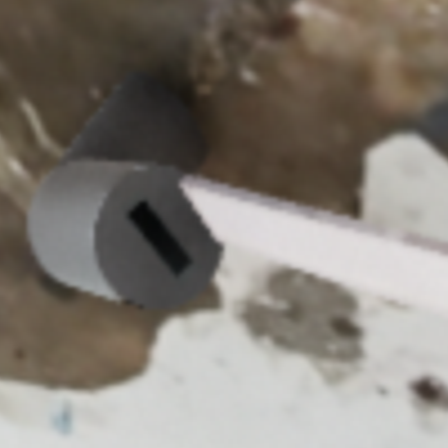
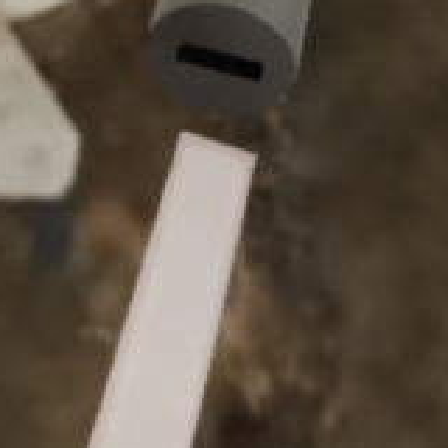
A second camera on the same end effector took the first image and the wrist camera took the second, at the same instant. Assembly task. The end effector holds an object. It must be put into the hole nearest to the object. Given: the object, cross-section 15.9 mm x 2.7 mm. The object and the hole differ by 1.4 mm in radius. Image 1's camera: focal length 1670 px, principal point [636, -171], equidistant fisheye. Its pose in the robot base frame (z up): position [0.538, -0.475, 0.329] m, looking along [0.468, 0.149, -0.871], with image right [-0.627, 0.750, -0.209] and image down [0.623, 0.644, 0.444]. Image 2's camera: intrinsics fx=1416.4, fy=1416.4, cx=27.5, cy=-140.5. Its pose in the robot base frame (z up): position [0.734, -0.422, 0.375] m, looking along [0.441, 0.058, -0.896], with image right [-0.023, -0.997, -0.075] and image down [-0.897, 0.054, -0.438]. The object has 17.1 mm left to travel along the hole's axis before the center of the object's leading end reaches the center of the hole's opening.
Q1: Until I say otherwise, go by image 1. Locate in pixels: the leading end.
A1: [202, 208]

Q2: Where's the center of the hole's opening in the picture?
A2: [160, 238]

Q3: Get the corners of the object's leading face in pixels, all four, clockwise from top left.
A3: [178, 182], [187, 175], [227, 233], [217, 240]

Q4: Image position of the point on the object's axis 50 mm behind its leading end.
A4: [296, 237]

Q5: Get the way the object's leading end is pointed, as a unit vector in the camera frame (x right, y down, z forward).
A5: [-0.58, 0.09, 0.81]

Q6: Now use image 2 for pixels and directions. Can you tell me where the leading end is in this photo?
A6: [217, 147]

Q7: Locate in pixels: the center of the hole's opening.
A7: [219, 61]

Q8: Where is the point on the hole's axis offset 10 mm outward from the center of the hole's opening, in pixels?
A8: [211, 93]

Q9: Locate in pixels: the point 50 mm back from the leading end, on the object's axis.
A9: [169, 333]

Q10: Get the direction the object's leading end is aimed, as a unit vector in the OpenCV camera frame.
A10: [0.28, -0.50, 0.82]

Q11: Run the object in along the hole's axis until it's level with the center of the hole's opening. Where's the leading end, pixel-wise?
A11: [230, 90]

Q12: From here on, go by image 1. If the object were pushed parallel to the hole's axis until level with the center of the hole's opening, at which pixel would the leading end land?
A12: [173, 204]

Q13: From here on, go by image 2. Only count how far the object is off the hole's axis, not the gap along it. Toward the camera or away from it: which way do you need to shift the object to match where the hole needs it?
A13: Toward

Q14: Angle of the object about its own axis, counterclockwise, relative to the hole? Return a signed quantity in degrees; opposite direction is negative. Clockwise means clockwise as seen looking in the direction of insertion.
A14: -4

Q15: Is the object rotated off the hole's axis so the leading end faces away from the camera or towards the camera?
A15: away

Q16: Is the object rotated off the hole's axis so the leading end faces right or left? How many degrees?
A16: right, 1°

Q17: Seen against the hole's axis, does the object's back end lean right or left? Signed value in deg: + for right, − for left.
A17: -1
